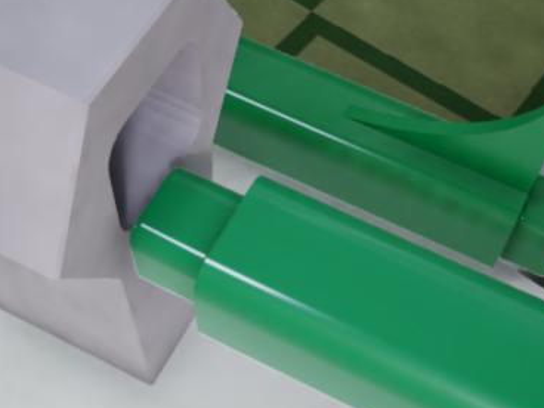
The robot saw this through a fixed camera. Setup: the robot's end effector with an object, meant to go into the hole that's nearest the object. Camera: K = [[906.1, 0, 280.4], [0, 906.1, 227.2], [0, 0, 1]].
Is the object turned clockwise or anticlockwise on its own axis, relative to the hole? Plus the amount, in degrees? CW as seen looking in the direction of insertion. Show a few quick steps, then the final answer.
Across its leading end, its midline runs from [130, 259] to [180, 183]
Matched to the hole, that would run from [130, 259] to [180, 184]
So it's rolled about 1° anticlockwise
Final answer: anticlockwise, 1°

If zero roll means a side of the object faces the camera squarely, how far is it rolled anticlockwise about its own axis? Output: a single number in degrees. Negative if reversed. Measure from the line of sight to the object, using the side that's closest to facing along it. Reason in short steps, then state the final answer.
Across its leading end, its midline runs from [130, 259] to [180, 183]
Square to the camera, that would run from [134, 265] to [177, 176]
So it's rolled about 24° clockwise
Final answer: -24

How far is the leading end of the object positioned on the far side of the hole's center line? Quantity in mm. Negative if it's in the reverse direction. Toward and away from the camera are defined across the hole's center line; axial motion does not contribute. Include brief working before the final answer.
Leading end at [156, 220], hole at [159, 138]
Gap along the axis ≈ 2.3 mm
Pushed straight in, it lands at [144, 215]
Its miss has a component of 17.8 px further from the camera
Scale that way ≈ 2.15 px/mm
Offset = 17.8 / 2.15 = 8.3 mm
Final answer: 8.3
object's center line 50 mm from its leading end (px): [437, 352]
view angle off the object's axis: 71°
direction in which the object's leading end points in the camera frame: [-0.89, -0.41, 0.20]
